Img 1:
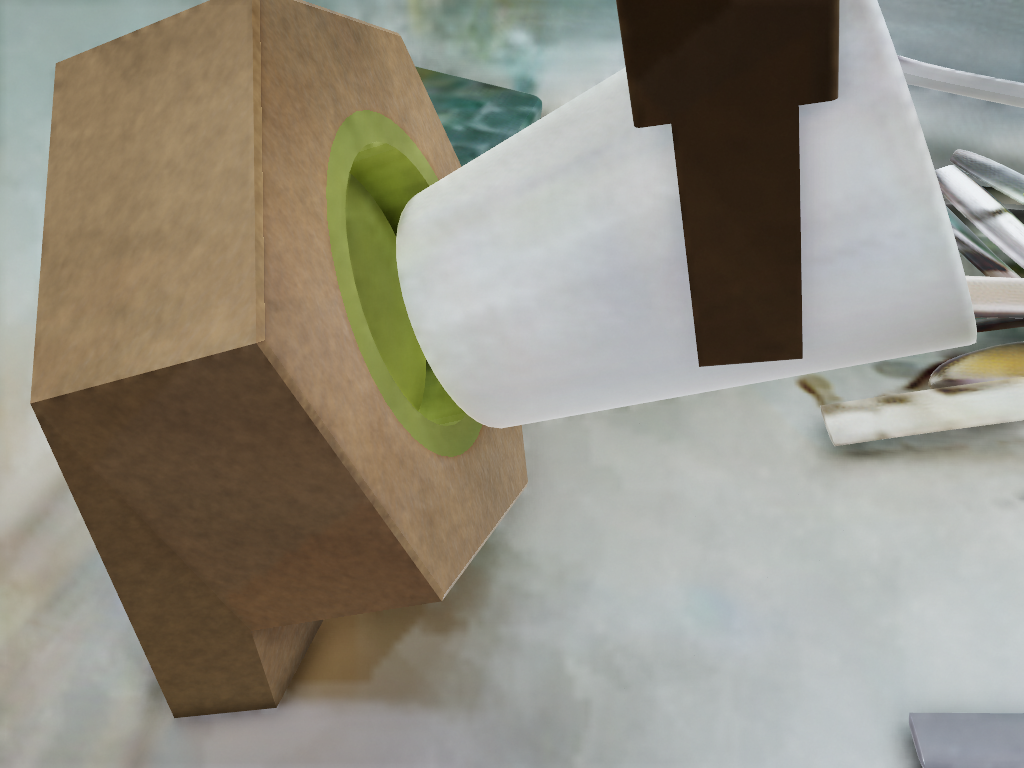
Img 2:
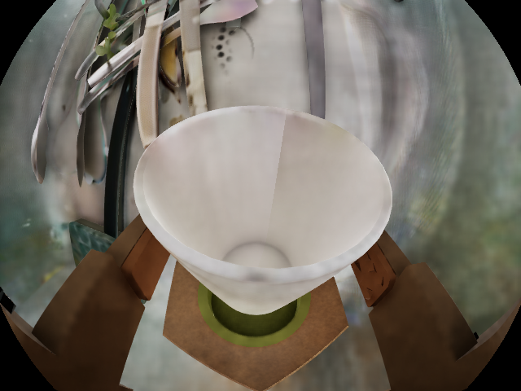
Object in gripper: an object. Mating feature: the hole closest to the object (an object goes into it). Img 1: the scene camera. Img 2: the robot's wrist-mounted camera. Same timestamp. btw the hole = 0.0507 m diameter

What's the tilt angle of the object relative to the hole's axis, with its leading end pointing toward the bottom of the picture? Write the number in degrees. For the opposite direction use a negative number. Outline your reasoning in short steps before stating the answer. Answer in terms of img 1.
Leading end at (465, 310)
50 mm back along its center line: (738, 208)
If it were straight, that would be at (748, 237)
The difference has a component of 30.5 px toward the top of the picture
At about 6.33 px/mm, that's 30.5 / 6.33 = 4.8 mm
Its rear end leans asin(4.8 / 50) = 6° that way, so its leading end points toward the bottom of the picture
=> 6
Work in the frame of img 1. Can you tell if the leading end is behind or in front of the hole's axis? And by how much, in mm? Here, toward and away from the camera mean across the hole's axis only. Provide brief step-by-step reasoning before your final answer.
Img 1: leading end at (465, 310), hole at (420, 284)
Img 2: leading end at (255, 275), hole at (254, 291)
Let g be the gap along the axis, d the offset away from img 1's camera, and s the offset downward in img 1
s ≈ 6.5 mm
In img 1 it looks 6.4 mm out along the axis: 0.93 g + 0.37 d - 0.01 s = 6.4
In img 2 it looks 0.6 mm across the axis (right is positive): -0.87 d + 0.5 s = 0.6
Solving: g = 5.7 mm, d = 3.0 mm
=> 3.0 mm behind
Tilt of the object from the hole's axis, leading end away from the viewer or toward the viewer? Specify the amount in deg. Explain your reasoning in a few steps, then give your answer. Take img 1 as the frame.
If it were straight, the object would be seen about 70° from end-on
It's seen about 66° from end-on
Its rear end leans 70 - 66 = 4° toward the viewer, so its leading end points away from the viewer
=> 4° away
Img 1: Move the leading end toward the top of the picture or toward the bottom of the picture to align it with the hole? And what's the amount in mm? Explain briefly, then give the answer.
Leading end at (465, 310), hole at (420, 284)
Gap along the axis ≈ 5.7 mm
Pushed straight in, it lands at (436, 318)
Its miss has a component of 36.9 px toward the bottom of the picture
Scale that way ≈ 5.66 px/mm
Offset = 36.9 / 5.66 = 6.5 mm
=> 6.5 mm up
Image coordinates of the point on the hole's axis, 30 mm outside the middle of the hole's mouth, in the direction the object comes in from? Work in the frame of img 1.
(582, 240)
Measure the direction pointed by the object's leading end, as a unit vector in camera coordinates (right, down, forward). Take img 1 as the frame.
[-0.87, 0.29, 0.39]
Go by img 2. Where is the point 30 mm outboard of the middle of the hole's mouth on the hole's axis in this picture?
(254, 262)
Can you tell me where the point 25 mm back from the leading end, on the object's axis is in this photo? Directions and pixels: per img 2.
(257, 254)
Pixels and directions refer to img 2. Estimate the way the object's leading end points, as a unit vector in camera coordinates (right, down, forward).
[-0.05, 0.71, 0.71]
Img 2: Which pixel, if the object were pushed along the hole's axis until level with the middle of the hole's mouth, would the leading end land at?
(255, 280)
